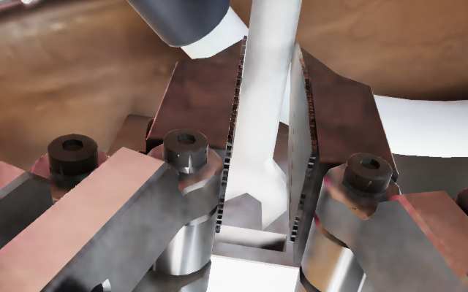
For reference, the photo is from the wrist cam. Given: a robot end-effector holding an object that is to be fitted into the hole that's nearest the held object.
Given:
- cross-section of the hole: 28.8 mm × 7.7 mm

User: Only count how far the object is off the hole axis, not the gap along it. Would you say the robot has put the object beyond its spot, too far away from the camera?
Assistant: Yes
